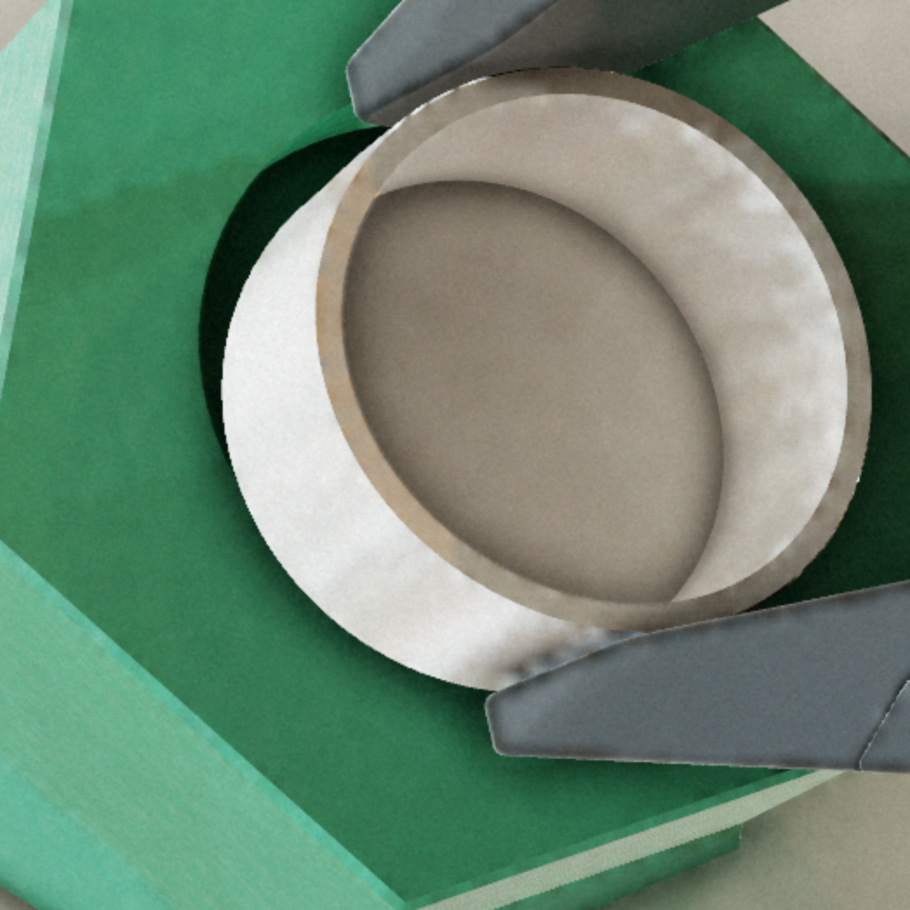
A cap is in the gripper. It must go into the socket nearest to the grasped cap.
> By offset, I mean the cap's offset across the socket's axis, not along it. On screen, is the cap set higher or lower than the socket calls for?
lower
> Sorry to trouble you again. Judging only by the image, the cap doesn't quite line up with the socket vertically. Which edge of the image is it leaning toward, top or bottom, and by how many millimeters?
Bottom, 6.1 mm
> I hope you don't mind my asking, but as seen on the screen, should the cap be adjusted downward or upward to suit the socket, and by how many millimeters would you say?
Upward, 6.1 mm
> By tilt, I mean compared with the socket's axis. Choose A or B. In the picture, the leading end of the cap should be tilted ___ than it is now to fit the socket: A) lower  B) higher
B
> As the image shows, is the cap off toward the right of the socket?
No
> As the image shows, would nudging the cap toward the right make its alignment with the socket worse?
No
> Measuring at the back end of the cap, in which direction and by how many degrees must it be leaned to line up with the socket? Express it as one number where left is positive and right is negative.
+6°
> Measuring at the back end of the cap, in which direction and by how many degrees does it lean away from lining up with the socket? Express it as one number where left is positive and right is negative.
-6°
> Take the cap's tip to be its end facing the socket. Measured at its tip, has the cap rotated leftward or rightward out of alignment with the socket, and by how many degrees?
Leftward, 6°
